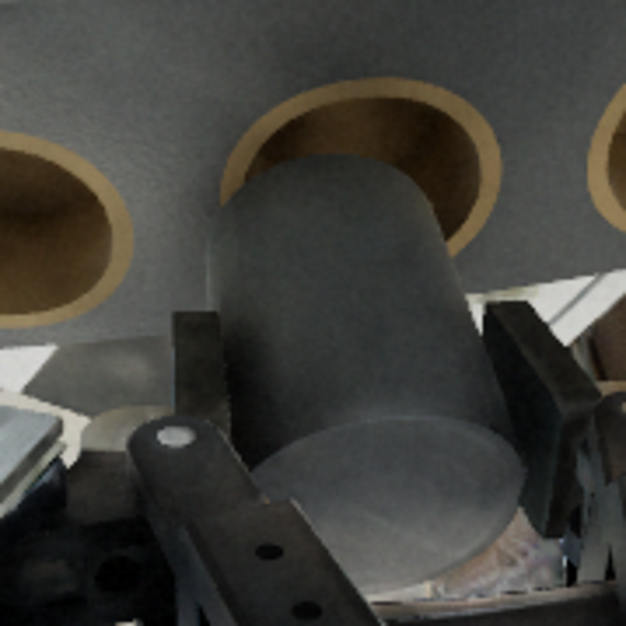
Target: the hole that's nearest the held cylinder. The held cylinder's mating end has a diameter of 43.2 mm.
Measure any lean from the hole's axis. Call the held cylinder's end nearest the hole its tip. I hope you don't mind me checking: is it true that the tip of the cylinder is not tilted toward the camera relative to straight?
Yes
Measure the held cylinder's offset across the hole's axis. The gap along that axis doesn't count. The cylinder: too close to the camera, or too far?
Too far
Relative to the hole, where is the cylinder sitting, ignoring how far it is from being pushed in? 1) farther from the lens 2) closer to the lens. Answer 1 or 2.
1
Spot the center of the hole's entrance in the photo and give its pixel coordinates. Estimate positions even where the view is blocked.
(362, 193)
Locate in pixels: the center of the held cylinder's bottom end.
(322, 247)
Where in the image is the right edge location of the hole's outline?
(482, 171)
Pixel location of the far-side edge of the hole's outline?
(374, 276)
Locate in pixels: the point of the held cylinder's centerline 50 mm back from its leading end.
(364, 454)
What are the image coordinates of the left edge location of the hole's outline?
(241, 214)
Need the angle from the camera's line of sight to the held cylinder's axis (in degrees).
39°
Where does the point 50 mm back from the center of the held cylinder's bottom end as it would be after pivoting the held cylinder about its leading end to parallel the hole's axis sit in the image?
(352, 477)
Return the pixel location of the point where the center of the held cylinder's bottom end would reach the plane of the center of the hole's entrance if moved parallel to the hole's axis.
(319, 230)
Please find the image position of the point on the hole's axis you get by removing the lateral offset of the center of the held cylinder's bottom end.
(366, 211)
